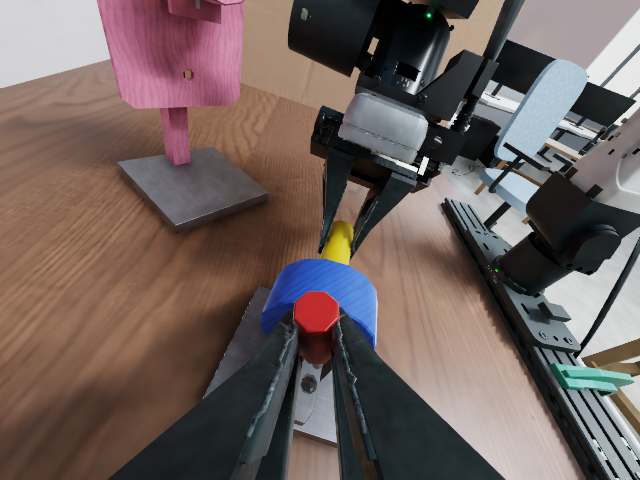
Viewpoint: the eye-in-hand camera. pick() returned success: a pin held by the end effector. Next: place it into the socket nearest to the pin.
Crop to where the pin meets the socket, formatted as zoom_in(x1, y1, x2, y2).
zoom_in(270, 330, 370, 430)
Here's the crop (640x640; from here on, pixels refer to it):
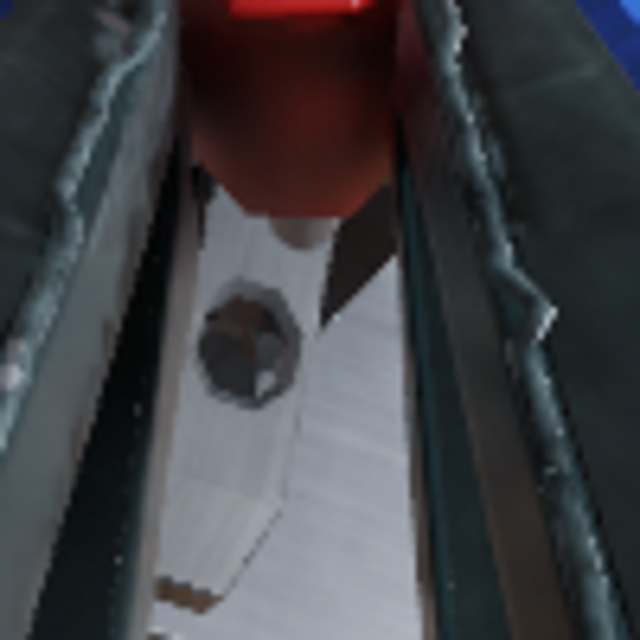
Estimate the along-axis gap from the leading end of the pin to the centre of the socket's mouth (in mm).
10.5
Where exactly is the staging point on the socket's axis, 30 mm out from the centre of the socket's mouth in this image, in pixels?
(363, 206)
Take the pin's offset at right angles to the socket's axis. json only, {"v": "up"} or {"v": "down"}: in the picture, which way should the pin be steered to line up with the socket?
{"v": "down"}
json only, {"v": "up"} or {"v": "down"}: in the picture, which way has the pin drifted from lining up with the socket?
{"v": "up"}
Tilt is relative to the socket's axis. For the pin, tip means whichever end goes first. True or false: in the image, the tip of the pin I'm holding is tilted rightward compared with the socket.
True
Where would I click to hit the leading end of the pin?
(304, 235)
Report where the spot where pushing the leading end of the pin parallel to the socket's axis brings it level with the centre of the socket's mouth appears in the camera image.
(267, 280)
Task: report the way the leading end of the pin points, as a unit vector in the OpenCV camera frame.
[0.00, 0.69, 0.72]
